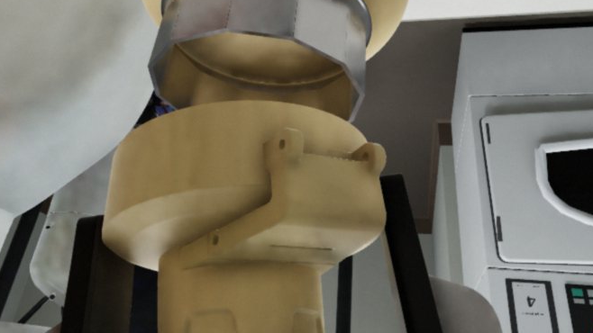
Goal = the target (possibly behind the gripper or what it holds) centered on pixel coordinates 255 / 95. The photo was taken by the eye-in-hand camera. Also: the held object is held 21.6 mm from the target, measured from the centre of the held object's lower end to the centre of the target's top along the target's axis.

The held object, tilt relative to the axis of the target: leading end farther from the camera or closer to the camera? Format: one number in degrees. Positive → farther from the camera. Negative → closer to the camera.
4

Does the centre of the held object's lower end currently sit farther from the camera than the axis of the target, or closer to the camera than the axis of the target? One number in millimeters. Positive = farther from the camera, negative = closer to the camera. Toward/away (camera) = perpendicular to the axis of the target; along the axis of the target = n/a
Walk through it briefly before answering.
Leading end at [244, 168], target at [255, 95]
Gap along the axis ≈ 21.6 mm
Pushed straight on, it lands at [255, 100]
Its miss has a component of 4.7 px farther from the camera
Scale that way ≈ 1.65 px/mm
Offset = 4.7 / 1.65 = 2.8 mm
So: 2.8
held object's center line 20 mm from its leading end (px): [245, 241]
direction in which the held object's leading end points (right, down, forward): [-0.06, -0.81, 0.58]
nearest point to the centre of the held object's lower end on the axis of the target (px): [244, 164]
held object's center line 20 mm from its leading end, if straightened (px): [232, 242]
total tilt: 10°
